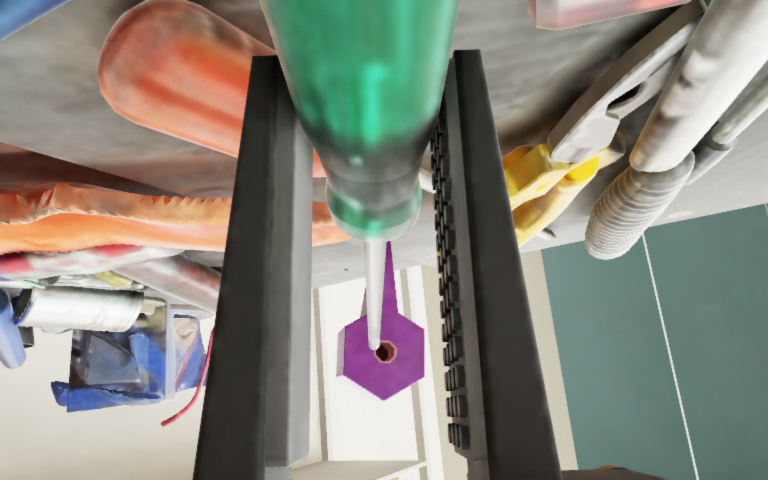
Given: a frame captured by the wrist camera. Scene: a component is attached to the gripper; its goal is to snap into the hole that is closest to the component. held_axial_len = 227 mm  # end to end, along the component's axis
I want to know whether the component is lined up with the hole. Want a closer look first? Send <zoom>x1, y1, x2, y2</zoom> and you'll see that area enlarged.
<zoom>310, 280, 410, 380</zoom>
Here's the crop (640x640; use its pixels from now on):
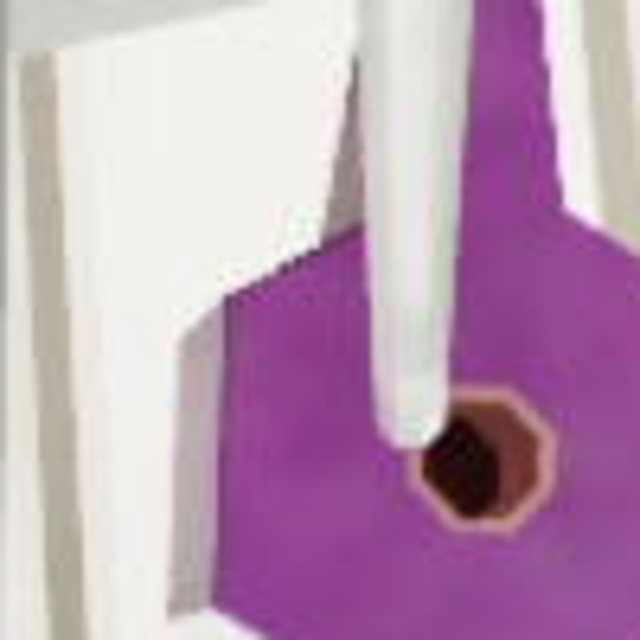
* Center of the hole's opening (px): (481, 458)
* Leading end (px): (410, 419)
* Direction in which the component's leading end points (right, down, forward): [0.00, 0.43, 0.90]
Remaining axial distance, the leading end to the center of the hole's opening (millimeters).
Hard to tell when looking along the axis: roughly 3 to 30 mm. A look from the side would settle it.
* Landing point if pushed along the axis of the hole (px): (383, 432)
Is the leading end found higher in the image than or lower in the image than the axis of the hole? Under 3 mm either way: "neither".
neither
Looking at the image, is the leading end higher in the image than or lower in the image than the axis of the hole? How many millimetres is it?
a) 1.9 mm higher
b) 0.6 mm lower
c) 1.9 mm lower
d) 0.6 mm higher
a
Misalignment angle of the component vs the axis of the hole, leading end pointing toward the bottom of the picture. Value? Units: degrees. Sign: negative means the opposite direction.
9
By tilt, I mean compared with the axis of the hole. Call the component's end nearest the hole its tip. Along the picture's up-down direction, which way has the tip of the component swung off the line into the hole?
Downward
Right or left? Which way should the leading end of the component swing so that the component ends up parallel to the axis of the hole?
Left
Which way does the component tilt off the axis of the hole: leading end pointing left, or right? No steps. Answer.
Right
